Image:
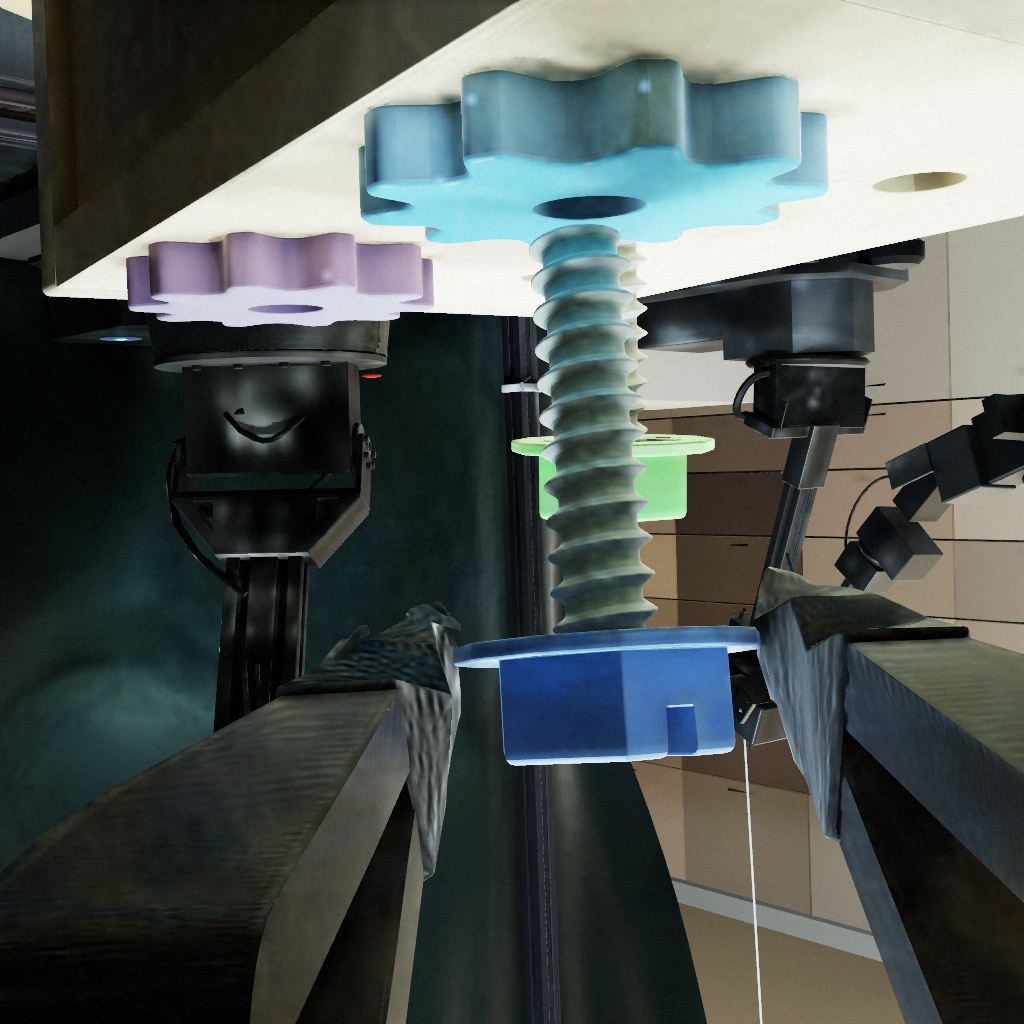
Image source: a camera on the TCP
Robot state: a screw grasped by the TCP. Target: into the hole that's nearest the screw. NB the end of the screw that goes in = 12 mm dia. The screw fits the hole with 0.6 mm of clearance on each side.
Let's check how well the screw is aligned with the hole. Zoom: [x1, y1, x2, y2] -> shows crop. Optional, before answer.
[250, 20, 840, 610]
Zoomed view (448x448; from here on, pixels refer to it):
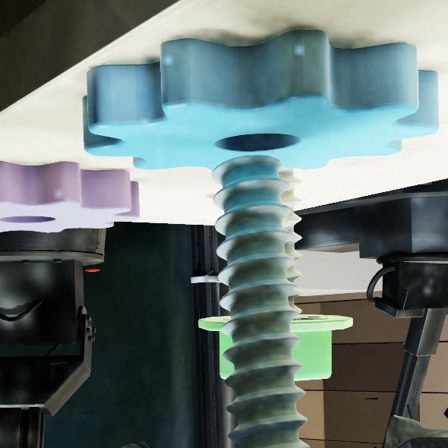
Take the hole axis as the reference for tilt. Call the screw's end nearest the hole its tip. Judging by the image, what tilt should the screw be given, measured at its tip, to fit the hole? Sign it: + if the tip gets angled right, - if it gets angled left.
2°
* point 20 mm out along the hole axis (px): [261, 273]
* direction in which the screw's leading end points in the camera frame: [-0.06, -0.99, 0.16]
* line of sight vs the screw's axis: 68°
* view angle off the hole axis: 78°
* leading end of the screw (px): [246, 165]
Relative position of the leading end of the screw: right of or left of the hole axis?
left
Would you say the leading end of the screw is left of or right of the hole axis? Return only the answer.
left
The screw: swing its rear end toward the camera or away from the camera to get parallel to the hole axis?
away
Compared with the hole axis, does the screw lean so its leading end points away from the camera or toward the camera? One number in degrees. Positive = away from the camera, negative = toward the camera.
11
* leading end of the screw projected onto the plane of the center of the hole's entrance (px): [245, 143]
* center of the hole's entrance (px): [257, 143]
